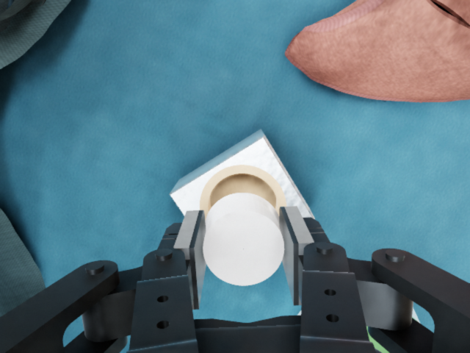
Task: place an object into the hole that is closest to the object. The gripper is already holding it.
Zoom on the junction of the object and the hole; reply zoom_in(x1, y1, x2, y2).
zoom_in(140, 120, 310, 290)
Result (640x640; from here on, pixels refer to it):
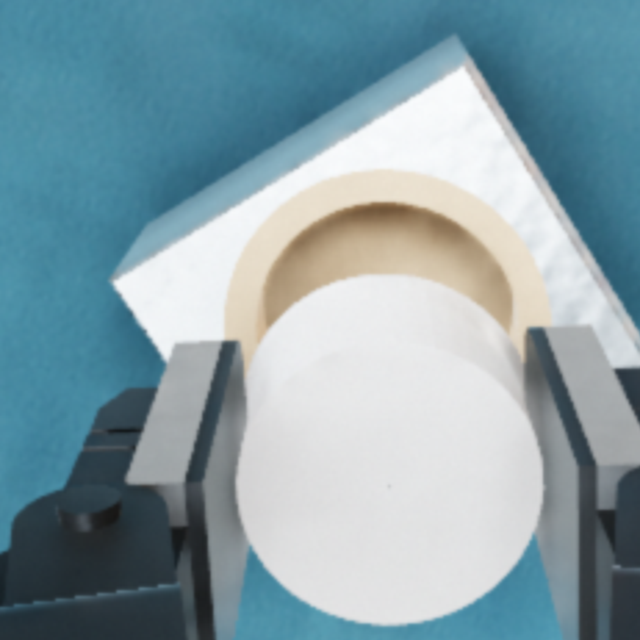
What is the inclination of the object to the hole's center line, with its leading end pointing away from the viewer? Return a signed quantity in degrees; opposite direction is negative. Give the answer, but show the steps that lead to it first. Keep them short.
Leading end at [388, 416]
10 mm back along its center line: [388, 452]
If it were straight, that would be at [387, 451]
The difference has a component of 0.5 px away from the viewer
At about 8.99 px/mm, that's 0.5 / 8.99 = 0.1 mm
Its rear end leans asin(0.1 / 10) = 1° that way, so its leading end points toward the viewer
Final answer: -1
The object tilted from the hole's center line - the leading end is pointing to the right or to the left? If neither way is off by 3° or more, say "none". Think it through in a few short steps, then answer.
Leading end at [388, 416]
10 mm back along its center line: [388, 452]
If it were straight, that would be at [387, 451]
The difference has a component of 1.6 px to the right
At about 9.62 px/mm, that's 1.6 / 9.62 = 0.2 mm
Its rear end leans asin(0.2 / 10) = 1° that way, so its leading end points to the left
Final answer: none
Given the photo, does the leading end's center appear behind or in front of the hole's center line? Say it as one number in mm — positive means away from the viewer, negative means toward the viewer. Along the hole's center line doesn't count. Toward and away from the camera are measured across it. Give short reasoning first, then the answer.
Leading end at [388, 416], hole at [387, 331]
Gap along the axis ≈ 24.2 mm
Pushed straight in, it lands at [389, 345]
Its miss has a component of 14.1 px away from the viewer
Scale that way ≈ 7.53 px/mm
Offset = 14.1 / 7.53 = 1.9 mm
Final answer: 1.9
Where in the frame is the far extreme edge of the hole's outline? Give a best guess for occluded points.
[384, 457]
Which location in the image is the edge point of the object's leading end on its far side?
[385, 552]
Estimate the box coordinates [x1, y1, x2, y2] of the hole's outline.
[255, 201, 519, 456]
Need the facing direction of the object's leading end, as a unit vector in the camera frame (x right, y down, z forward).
[0.01, -0.24, 0.97]
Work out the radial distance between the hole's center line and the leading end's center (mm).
1.9 mm
